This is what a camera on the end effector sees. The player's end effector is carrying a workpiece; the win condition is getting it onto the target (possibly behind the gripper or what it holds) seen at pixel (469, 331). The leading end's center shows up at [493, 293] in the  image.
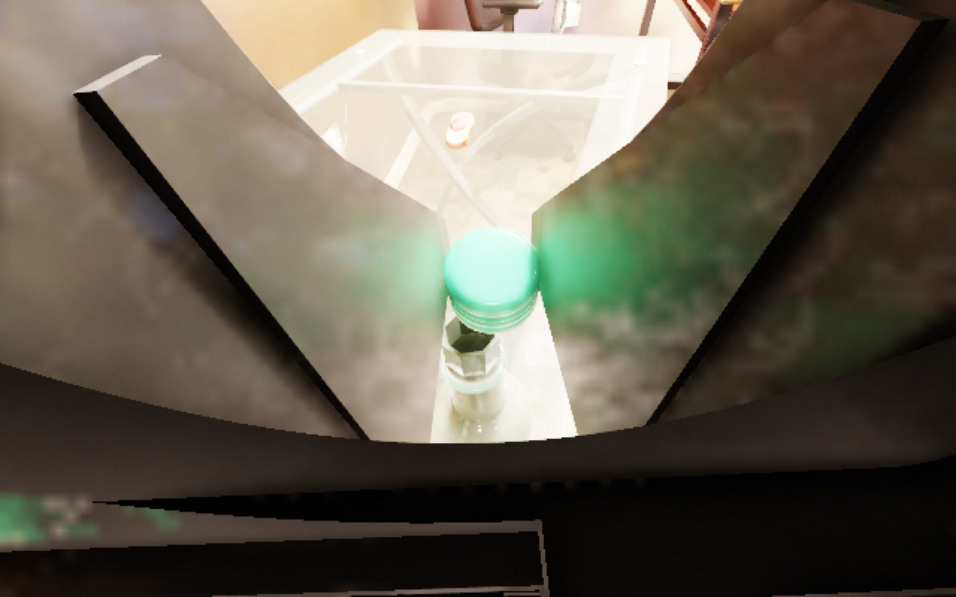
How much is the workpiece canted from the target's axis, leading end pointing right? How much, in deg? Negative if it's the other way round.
0.9
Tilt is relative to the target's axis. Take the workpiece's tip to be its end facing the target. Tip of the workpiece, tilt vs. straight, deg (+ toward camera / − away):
-14.5°
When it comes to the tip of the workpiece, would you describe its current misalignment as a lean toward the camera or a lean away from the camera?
Away
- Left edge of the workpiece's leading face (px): [449, 297]
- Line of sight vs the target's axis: 35.7°
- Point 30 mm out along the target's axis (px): [460, 267]
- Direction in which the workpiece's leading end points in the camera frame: [0.06, 0.44, 0.90]
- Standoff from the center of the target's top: 18.4 mm
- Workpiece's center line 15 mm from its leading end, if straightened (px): [491, 255]
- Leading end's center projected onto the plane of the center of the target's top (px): [495, 329]
